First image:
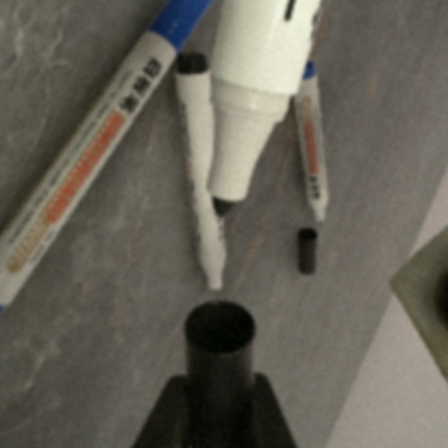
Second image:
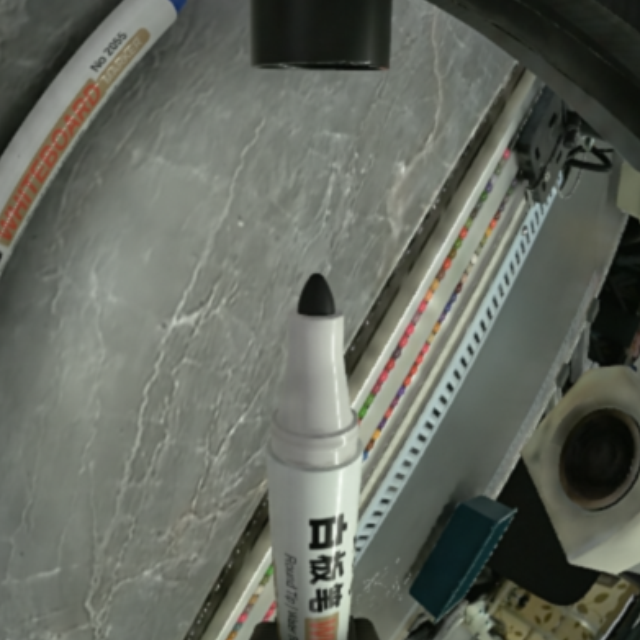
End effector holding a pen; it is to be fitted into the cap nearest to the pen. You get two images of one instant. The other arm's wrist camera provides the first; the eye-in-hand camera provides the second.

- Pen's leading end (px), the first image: (219, 216)
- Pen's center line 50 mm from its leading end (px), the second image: (313, 574)
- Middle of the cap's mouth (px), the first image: (219, 325)
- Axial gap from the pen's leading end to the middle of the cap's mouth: 24.3 mm
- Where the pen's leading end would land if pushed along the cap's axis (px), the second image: (320, 66)
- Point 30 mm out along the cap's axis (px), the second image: (315, 314)

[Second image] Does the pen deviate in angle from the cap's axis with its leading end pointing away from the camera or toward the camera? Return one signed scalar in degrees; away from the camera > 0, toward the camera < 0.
13

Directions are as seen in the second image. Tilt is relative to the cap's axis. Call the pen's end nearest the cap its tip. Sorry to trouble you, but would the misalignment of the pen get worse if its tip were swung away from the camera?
Yes
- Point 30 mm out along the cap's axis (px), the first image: (219, 186)
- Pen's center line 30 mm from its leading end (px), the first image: (263, 39)
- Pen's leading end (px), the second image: (316, 272)
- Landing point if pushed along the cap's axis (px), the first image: (219, 325)
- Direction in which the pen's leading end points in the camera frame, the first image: [-0.22, 0.91, 0.34]

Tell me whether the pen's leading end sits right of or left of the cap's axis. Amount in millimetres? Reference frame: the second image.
0.0 mm
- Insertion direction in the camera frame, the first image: [0.00, 0.94, 0.35]
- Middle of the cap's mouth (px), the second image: (319, 66)

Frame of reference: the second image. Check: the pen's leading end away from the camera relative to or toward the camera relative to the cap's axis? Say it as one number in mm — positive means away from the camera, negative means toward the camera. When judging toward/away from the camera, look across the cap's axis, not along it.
0.0

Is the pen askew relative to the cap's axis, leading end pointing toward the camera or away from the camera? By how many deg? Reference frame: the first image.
0 degrees
